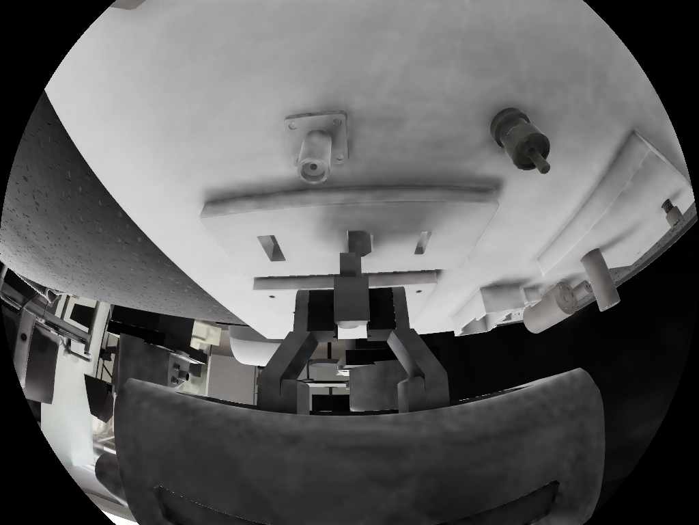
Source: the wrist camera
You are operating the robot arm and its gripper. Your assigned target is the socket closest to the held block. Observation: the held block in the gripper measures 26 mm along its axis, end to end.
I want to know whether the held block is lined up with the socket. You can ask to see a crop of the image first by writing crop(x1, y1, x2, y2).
crop(270, 190, 430, 350)
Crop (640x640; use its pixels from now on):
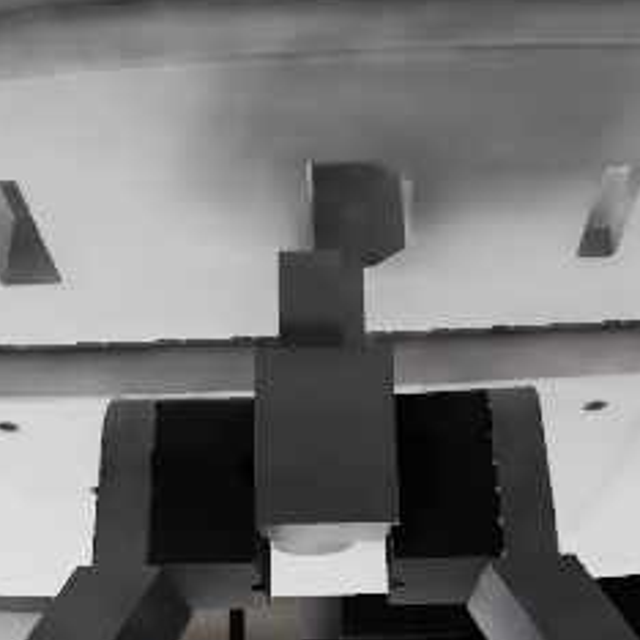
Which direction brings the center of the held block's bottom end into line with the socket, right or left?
right
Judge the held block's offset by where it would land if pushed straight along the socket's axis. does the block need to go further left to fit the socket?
no
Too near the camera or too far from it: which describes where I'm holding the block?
Too far from it.
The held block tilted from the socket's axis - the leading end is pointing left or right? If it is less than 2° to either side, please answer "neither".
neither
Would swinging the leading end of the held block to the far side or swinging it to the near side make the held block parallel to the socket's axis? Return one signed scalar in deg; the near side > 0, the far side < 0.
-12
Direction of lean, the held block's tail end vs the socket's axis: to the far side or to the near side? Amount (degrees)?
12° to the far side
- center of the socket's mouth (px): [358, 220]
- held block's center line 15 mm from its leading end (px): [323, 424]
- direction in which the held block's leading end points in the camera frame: [-0.02, -0.94, 0.33]
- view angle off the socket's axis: 55°
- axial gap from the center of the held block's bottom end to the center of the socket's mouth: 5.2 mm
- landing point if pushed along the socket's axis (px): [319, 238]
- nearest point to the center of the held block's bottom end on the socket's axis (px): [361, 262]
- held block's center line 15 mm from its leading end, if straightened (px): [324, 414]
